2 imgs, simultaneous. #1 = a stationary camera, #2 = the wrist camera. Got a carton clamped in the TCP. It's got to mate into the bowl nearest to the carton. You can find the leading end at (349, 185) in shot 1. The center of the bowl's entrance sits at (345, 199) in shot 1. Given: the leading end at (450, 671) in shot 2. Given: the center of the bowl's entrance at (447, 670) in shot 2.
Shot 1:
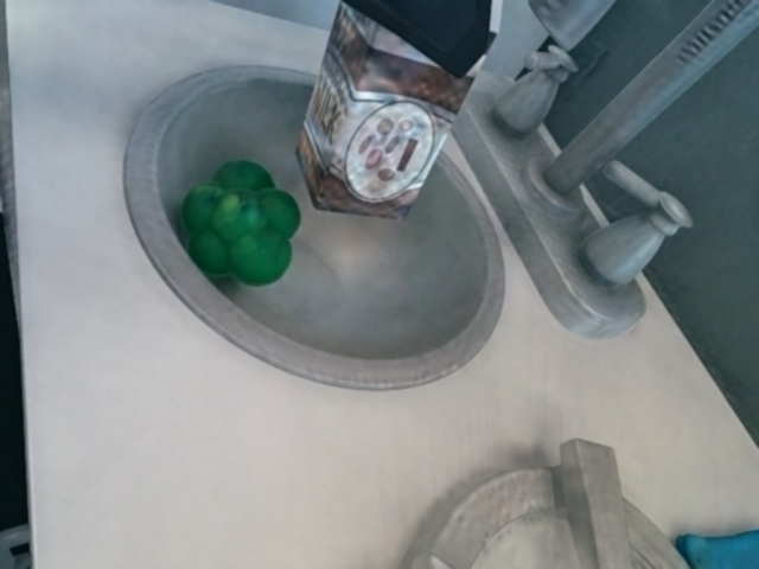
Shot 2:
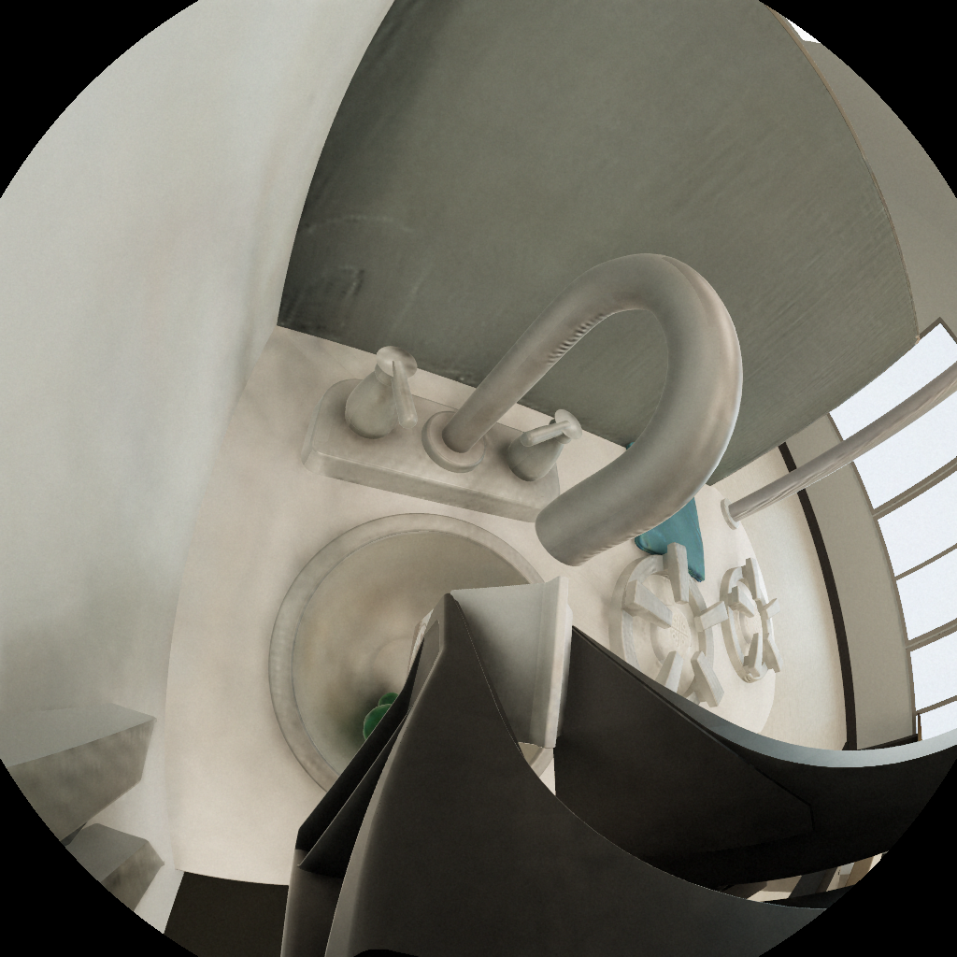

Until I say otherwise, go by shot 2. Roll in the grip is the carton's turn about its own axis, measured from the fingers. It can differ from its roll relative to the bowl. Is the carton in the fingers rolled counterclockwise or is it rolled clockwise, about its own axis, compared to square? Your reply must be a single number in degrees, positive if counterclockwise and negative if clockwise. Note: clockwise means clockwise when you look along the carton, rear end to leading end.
3
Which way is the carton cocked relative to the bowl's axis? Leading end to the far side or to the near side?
far side
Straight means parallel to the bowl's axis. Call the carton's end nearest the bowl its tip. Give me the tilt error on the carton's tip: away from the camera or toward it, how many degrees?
Away from the camera, 13°
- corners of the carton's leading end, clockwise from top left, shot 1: (294, 151), (377, 165), (406, 220), (314, 209)
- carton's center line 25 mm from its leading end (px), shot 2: (464, 670)
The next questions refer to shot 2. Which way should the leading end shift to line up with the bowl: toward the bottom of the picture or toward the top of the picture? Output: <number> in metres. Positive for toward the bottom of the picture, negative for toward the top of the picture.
0.000
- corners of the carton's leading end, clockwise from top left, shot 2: (415, 623), (495, 638), (485, 716), (401, 704)
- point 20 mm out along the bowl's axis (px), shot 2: (467, 668)
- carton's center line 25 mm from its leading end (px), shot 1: (371, 128)
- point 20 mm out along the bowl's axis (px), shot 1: (366, 164)
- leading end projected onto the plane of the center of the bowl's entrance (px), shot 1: (342, 196)
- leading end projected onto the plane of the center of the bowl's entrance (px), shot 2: (444, 671)
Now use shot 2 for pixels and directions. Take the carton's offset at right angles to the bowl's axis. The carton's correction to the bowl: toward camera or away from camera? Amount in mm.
Away from camera, 2 mm.
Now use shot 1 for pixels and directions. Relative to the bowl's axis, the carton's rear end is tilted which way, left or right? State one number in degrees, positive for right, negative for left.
-9
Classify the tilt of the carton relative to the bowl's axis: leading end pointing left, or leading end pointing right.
right
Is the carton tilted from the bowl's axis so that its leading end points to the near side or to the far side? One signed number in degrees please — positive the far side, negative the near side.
-9
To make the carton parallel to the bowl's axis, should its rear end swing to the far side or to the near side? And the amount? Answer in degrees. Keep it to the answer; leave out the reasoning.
9° to the near side
